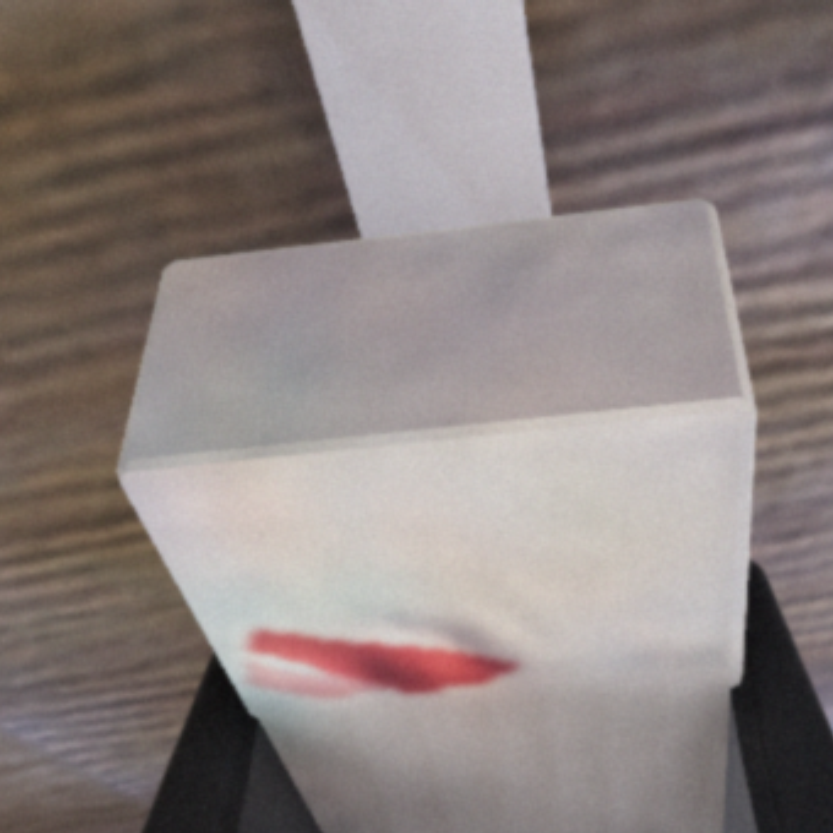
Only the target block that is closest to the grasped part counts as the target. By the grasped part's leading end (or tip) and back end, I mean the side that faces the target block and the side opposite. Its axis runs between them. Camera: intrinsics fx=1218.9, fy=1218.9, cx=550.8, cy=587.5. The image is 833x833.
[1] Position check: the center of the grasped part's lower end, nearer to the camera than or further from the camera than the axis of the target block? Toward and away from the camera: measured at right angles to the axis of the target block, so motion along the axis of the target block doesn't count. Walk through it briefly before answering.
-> Leading end at [503, 580], target block at [471, 296]
Gap along the axis ≈ 28.0 mm
Pushed straight on, it lands at [467, 313]
Its miss has a component of 16.4 px further from the camera
Scale that way ≈ 9.41 px/mm
Offset = 16.4 / 9.41 = 1.7 mm
Answer: Further

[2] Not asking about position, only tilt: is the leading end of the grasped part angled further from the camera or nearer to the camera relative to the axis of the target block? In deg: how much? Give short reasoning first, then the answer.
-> If it were straight, the grasped part would be seen about 53° from end-on
It's seen about 53° from end-on
Its back end leans 53 - 53 = 0°
Answer: 0 degrees

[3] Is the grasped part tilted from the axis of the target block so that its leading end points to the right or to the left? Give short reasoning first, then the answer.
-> Leading end at [503, 580]
10 mm back along its center line: [502, 702]
If it were straight, that would be at [519, 702]
The difference has a component of 17.2 px to the left
At about 15.35 px/mm, that's 17.2 / 15.35 = 1.1 mm
Its back end leans asin(1.1 / 10) = 6° that way, so its leading end points to the right
Answer: Right

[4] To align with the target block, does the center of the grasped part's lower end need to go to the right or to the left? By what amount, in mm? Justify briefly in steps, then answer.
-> Leading end at [503, 580], target block at [471, 296]
Gap along the axis ≈ 28.0 mm
Pushed straight on, it lands at [467, 313]
Its miss has a component of 5.8 px to the left
Scale that way ≈ 12.06 px/mm
Offset = 5.8 / 12.06 = 0.5 mm
Answer: 0.5 mm right

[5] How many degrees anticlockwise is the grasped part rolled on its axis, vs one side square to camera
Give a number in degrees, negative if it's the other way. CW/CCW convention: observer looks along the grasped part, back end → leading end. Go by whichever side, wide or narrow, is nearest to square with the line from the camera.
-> +8

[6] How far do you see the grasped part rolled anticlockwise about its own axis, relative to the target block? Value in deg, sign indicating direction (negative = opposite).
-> -1
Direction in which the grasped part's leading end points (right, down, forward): [-0.02, -0.80, 0.60]
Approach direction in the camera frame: [-0.13, -0.80, 0.59]
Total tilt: 6 degrees
